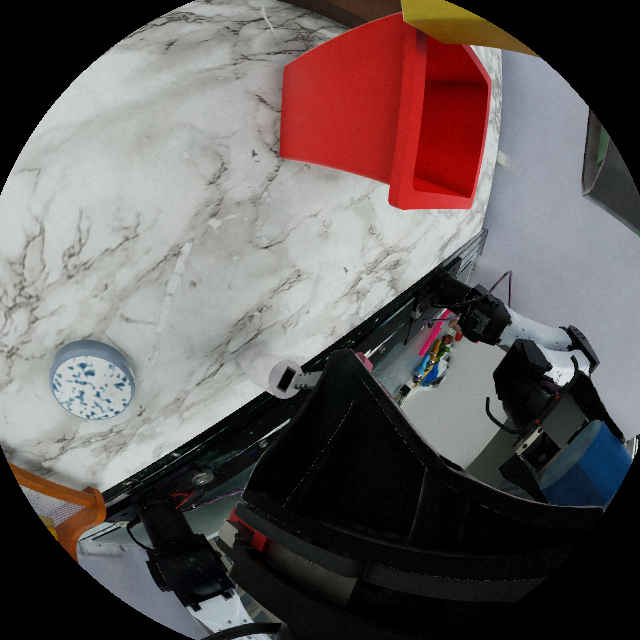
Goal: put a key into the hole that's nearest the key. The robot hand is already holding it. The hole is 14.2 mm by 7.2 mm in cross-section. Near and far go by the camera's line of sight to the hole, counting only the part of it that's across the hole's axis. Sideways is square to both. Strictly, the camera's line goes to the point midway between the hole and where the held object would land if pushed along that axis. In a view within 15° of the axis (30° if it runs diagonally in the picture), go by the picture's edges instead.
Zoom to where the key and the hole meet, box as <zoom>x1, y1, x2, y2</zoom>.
<zoom>260, 320, 360, 420</zoom>
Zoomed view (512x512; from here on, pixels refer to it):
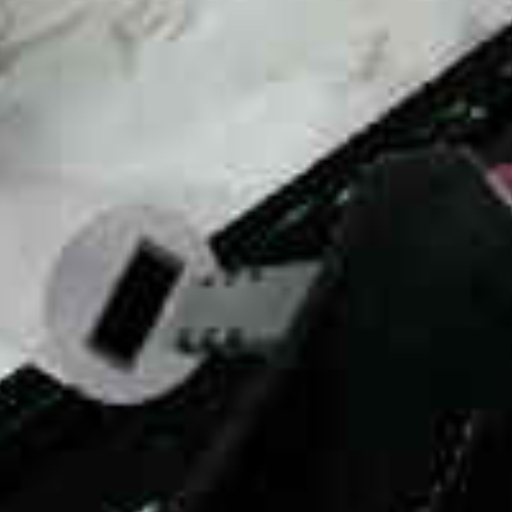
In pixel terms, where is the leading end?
(174, 317)
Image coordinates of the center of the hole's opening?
(135, 305)
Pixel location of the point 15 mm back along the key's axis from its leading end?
(265, 309)
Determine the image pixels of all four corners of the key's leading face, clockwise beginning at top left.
(182, 281), (193, 290), (167, 353), (155, 344)
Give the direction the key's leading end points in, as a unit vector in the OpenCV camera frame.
[-0.75, 0.23, 0.62]
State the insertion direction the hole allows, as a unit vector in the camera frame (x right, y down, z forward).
[-0.60, 0.01, 0.80]
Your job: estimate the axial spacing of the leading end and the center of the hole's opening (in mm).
14 mm
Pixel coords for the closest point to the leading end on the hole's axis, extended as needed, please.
(192, 327)
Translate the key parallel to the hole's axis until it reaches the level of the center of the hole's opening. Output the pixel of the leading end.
(118, 294)
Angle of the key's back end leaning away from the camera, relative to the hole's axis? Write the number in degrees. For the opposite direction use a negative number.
+6
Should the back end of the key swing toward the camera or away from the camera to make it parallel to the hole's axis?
toward
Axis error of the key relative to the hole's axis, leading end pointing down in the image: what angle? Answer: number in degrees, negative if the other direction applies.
+17
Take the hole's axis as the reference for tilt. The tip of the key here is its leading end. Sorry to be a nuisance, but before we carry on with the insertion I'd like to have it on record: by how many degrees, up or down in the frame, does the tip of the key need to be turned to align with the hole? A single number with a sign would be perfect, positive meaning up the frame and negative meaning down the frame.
+17°
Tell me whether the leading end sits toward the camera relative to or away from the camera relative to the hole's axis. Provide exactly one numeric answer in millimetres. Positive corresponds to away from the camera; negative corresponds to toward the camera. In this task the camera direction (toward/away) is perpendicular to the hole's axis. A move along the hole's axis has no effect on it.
-3
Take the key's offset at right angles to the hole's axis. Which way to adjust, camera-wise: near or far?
Far.
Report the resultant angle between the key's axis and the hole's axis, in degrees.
18 deg
